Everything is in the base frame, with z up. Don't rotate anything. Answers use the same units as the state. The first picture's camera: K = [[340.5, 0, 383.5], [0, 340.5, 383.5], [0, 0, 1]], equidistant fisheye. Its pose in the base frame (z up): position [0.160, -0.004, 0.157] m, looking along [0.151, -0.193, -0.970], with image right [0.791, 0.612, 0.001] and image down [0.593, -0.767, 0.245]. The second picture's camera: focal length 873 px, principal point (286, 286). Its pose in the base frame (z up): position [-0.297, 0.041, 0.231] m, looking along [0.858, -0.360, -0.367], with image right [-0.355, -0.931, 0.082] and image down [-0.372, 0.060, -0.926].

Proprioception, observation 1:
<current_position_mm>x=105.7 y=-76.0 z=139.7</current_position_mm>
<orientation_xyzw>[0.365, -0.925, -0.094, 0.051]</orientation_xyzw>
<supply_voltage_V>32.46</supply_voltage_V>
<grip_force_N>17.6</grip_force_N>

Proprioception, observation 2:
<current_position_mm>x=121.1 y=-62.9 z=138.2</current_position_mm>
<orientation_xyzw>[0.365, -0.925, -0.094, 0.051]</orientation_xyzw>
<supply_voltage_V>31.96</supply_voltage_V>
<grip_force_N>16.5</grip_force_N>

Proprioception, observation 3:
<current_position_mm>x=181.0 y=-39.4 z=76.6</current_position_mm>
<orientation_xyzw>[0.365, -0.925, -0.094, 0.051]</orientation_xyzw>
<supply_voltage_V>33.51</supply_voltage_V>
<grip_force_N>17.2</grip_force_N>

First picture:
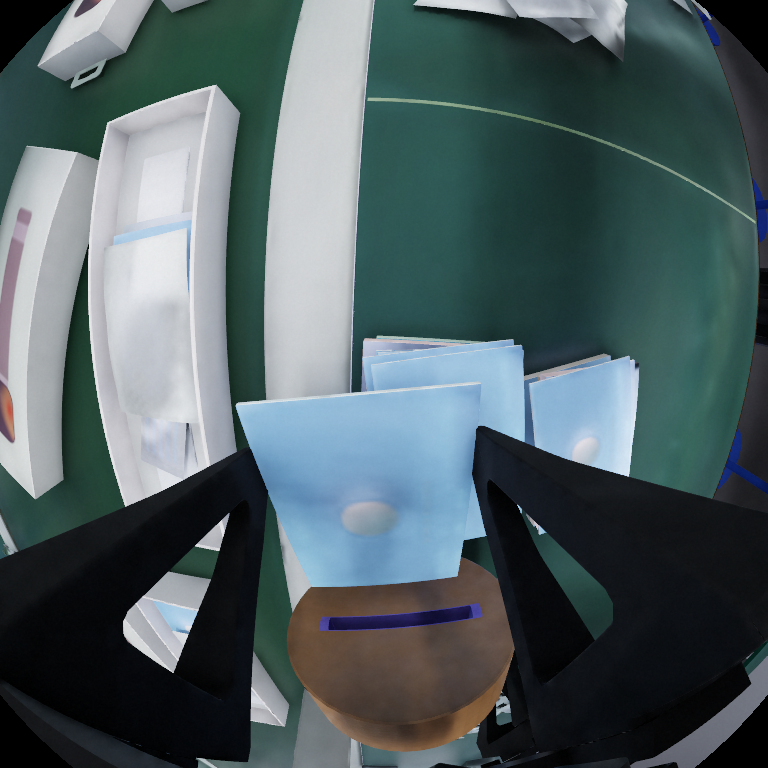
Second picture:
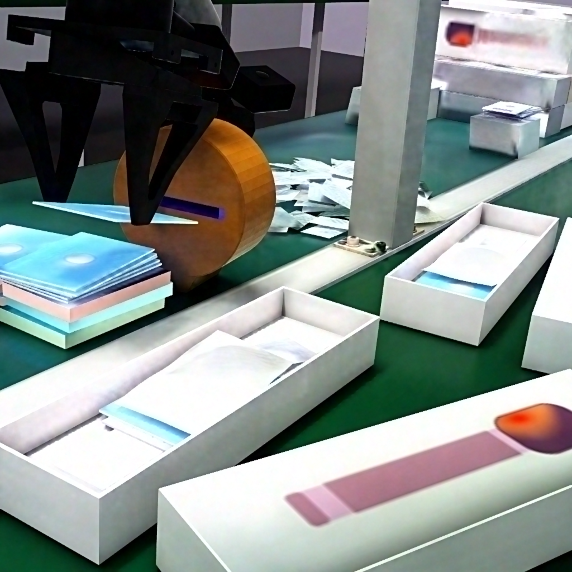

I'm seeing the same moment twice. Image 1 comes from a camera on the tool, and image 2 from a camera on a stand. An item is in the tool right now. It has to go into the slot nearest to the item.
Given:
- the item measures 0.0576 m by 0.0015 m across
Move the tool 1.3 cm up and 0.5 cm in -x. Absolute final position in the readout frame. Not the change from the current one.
x=176.0 y=-39.4 z=89.6
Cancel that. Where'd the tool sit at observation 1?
x=105.7 y=-76.0 z=139.7
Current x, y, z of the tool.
x=181.0 y=-39.4 z=76.6
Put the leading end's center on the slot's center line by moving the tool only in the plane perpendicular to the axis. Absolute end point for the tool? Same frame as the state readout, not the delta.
x=183.7 y=-36.8 z=76.4
